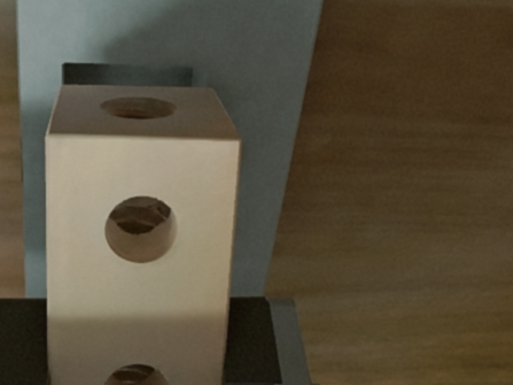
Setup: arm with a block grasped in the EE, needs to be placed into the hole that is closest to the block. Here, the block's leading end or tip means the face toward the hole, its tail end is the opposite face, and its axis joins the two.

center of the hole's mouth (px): (128, 187)
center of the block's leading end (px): (132, 230)
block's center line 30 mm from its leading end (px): (139, 314)
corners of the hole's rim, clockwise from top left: (61, 62), (208, 66), (181, 287), (61, 288)
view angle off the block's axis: 27°
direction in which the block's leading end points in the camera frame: [-0.07, -0.30, 0.95]
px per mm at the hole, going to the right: 4.4
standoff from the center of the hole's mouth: 0.0177 m
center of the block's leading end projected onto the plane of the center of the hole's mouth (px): (128, 180)
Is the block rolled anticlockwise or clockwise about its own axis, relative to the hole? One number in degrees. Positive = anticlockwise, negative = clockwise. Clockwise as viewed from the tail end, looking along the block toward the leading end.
+1
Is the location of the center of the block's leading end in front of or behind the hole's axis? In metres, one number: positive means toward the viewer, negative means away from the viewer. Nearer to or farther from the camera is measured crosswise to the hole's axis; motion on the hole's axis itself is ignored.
+0.0019
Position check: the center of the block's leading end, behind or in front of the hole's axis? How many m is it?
in front, 0.0019 m
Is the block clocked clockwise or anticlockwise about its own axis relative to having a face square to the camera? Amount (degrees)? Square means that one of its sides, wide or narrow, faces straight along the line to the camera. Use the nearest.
clockwise, 6°
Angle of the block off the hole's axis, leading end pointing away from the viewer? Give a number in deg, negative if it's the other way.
+13
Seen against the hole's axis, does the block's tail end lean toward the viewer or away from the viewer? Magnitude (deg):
toward, 13°
